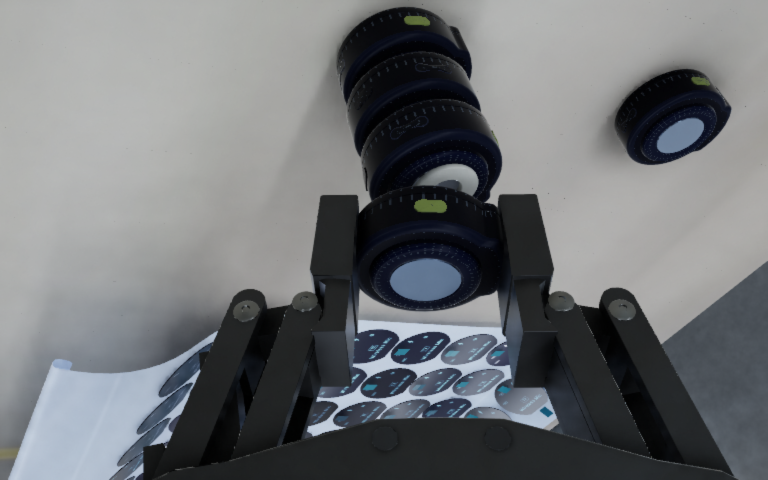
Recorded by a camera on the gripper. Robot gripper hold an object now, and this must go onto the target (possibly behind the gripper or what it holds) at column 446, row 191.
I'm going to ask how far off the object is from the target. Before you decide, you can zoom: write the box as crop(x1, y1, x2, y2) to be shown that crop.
crop(290, 100, 540, 350)
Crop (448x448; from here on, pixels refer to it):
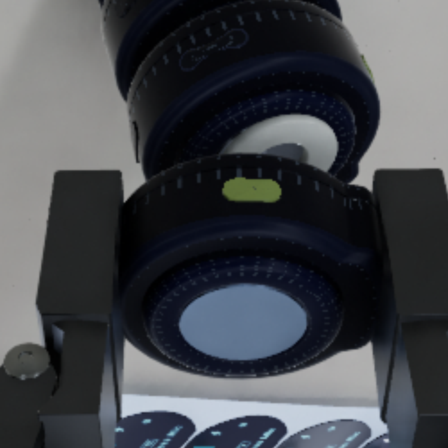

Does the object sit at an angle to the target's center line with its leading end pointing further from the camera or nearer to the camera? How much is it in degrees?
Further, 7°

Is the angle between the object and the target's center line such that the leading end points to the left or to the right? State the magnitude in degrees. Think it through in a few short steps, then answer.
Leading end at [248, 237]
10 mm back along its center line: [250, 308]
If it were straight, that would be at [272, 308]
The difference has a component of 20.3 px to the left
At about 9.13 px/mm, that's 20.3 / 9.13 = 2.2 mm
Its rear end leans asin(2.2 / 10) = 13° that way, so its leading end points to the right
So: Right, 13°

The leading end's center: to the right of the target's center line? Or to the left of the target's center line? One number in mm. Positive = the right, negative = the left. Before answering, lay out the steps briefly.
Leading end at [248, 237], target at [280, 164]
Gap along the axis ≈ 7.5 mm
Pushed straight on, it lands at [231, 187]
Its miss has a component of 54.4 px to the left
Scale that way ≈ 8.59 px/mm
Offset = 54.4 / 8.59 = 6.3 mm
So: -6.3

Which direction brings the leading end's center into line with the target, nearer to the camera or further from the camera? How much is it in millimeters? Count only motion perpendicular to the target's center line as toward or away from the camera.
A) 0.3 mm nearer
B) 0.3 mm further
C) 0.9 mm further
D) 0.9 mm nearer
D

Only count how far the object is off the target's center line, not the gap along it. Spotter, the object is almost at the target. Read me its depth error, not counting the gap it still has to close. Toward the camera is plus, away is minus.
-0.9 mm

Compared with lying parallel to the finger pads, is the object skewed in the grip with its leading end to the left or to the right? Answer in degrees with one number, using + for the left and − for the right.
0
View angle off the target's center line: 53°
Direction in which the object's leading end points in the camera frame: [0.01, -0.78, 0.62]
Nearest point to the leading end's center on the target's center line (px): [299, 214]
